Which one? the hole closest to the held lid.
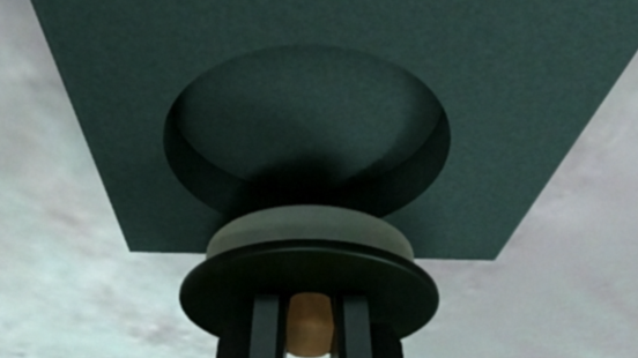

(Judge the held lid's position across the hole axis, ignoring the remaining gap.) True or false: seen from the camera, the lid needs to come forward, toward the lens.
True
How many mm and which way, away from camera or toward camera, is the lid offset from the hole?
22.0 mm away from the camera.
